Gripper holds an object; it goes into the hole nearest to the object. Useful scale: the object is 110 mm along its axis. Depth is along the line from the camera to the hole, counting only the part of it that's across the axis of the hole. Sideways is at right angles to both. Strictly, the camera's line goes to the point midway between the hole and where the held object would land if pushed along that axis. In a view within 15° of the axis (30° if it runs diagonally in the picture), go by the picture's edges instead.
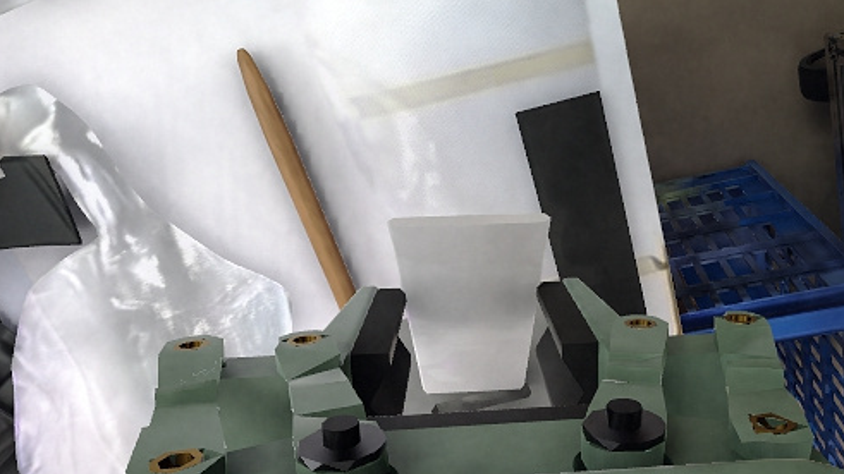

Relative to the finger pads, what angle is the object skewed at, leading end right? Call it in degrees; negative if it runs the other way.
0
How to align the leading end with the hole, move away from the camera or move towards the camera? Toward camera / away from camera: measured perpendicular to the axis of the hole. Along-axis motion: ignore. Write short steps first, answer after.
Leading end at [474, 387], hole at [481, 400]
Gap along the axis ≈ 5.2 mm
Pushed straight in, it lands at [478, 396]
Its miss has a component of 5.4 px away from the camera
Scale that way ≈ 2.02 px/mm
Offset = 5.4 / 2.02 = 2.7 mm
=> towards
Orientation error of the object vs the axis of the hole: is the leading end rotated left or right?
left
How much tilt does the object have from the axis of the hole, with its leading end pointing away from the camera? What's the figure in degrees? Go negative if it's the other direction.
27
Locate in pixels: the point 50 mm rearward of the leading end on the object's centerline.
[472, 331]
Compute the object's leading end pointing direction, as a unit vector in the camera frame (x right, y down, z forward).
[-0.06, 0.48, 0.88]
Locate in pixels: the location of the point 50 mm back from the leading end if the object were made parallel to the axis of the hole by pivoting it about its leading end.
[426, 284]
